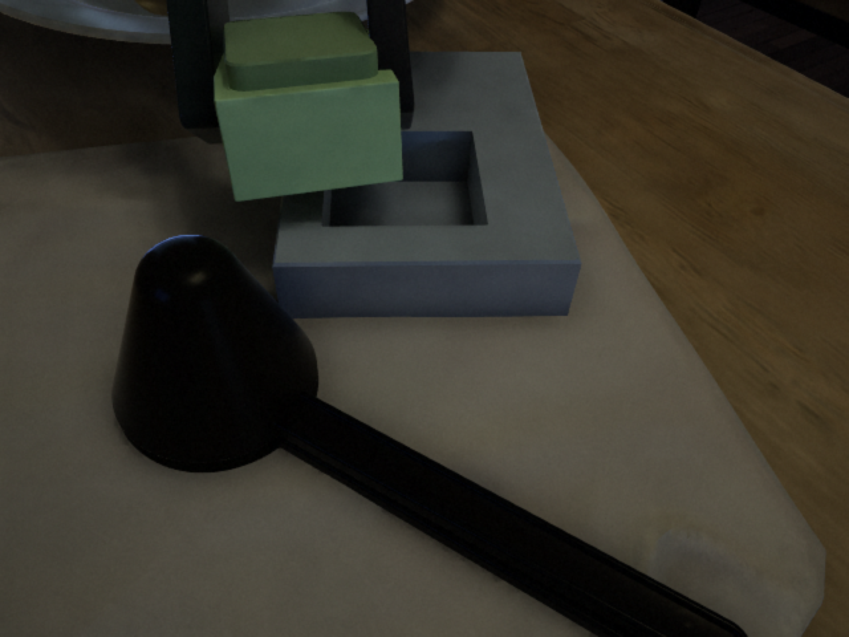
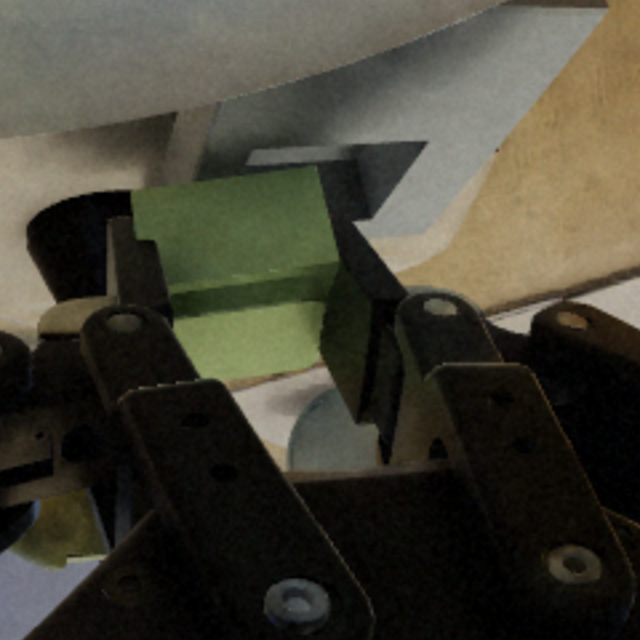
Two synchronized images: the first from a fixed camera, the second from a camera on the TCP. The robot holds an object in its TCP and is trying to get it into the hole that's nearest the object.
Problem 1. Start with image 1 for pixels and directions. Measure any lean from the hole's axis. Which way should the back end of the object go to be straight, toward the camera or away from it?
Toward the camera, by 10°.
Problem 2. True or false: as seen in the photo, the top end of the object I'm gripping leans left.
True
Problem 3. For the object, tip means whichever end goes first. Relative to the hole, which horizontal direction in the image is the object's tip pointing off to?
Right
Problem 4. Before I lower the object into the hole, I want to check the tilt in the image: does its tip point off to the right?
Yes
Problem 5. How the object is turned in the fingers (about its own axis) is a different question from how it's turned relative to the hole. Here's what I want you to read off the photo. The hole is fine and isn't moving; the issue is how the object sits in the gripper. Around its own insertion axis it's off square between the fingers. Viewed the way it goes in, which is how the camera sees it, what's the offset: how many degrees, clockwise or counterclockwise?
9 degrees counterclockwise
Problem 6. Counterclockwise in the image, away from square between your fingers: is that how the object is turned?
Yes
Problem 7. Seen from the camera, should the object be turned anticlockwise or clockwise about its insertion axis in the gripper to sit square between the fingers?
Clockwise
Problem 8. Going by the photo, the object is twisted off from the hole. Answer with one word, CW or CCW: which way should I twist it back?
CW
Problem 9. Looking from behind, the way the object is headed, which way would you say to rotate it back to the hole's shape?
Clockwise.
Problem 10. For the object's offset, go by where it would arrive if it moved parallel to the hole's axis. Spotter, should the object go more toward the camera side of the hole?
No
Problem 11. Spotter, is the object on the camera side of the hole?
Yes
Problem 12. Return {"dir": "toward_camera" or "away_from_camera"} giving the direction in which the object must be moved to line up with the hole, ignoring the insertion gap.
{"dir": "away_from_camera"}
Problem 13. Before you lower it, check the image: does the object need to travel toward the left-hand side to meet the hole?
No
